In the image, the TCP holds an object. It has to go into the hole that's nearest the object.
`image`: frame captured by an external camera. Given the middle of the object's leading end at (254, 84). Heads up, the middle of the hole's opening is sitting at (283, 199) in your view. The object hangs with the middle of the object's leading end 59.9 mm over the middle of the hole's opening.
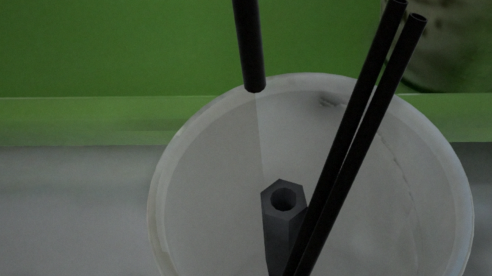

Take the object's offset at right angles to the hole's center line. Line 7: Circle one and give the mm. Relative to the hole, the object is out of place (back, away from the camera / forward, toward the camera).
Forward, toward the camera, 8 mm
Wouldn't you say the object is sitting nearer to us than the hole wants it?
Yes
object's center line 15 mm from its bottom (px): (248, 28)
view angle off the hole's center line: 28.7°
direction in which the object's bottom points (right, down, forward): [0.04, 0.51, 0.86]
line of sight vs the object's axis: 38.9°
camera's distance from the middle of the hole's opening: 17.3 cm
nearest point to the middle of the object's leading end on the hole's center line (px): (281, 51)
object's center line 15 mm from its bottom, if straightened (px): (250, 27)
